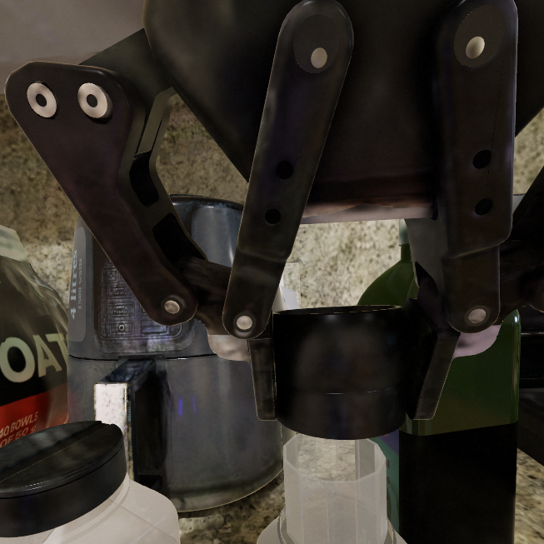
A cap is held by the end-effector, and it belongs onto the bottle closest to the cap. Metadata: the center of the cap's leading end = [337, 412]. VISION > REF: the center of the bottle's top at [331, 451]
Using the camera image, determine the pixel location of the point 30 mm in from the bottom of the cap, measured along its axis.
[333, 333]
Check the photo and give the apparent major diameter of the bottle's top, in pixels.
103 px
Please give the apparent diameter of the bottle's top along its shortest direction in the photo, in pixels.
54 px
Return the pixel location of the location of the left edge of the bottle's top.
[282, 448]
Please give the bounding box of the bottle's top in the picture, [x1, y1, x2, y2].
[282, 428, 384, 483]
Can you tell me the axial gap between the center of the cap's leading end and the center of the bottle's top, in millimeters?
21 mm
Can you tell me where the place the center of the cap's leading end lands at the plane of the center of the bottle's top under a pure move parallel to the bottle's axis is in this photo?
[339, 463]
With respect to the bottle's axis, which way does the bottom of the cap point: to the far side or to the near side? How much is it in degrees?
near side, 3 deg
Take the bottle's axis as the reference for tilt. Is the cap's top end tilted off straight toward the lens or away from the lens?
Away from the lens, 3 degrees.
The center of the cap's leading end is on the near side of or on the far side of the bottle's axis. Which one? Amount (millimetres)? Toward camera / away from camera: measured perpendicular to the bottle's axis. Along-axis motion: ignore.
near side, 8 mm
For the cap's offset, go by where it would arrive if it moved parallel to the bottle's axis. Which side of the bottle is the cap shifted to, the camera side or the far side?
The camera side, 8 mm.
